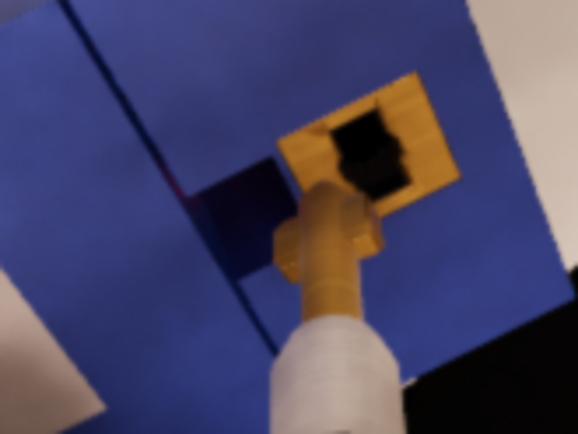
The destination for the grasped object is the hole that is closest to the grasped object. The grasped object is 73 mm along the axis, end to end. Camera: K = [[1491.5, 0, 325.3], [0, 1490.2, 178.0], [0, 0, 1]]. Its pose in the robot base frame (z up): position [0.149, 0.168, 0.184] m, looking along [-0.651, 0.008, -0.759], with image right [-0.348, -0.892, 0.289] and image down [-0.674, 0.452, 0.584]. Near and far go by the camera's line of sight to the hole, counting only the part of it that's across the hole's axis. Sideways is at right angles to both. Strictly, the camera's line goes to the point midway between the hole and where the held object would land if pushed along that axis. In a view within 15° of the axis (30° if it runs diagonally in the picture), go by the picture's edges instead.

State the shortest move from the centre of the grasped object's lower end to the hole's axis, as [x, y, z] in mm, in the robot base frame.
[-7.7, -6.2, 0.0]
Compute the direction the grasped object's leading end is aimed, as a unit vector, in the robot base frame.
[-0.11, -0.24, -0.97]
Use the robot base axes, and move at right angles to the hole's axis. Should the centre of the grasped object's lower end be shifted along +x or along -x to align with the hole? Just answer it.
-x
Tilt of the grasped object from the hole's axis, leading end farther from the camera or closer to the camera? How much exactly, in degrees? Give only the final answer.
6° farther
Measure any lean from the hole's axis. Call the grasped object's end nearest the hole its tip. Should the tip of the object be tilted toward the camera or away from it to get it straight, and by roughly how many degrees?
Toward the camera, 6°
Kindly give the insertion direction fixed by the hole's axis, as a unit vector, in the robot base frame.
[0.00, 0.00, -1.00]
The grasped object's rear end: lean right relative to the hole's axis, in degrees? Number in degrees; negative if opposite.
-14
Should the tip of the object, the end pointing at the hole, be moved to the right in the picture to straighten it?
No
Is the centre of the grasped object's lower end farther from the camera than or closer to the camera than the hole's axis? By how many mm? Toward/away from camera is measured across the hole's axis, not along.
7.8 mm closer
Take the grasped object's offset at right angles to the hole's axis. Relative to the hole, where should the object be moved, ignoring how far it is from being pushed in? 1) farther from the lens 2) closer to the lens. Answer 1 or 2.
1
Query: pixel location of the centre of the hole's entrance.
(371, 160)
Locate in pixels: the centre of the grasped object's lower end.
(325, 189)
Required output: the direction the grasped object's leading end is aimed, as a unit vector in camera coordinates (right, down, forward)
[-0.03, -0.60, 0.80]
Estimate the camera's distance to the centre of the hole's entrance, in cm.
17.4 cm
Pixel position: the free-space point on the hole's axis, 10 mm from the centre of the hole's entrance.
(399, 212)
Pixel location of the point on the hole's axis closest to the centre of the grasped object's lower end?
(399, 210)
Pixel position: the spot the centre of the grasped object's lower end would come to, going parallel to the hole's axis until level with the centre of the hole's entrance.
(300, 139)
